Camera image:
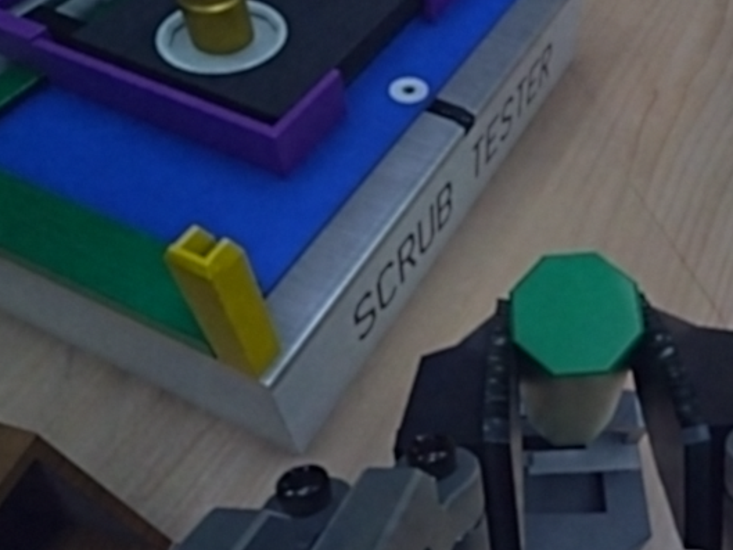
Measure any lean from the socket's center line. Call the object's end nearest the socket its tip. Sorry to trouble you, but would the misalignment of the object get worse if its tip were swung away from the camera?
Yes
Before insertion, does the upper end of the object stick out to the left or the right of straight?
left
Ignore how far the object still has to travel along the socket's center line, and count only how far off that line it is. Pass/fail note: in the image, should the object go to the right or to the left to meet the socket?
To the left
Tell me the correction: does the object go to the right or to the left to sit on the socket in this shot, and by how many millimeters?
To the left, 6.1 millimeters
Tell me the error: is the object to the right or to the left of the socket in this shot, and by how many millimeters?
To the right, 6.1 millimeters
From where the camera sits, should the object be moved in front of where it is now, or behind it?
in front
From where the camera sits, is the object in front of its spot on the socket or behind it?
behind
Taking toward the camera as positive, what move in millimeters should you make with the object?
8.3 mm
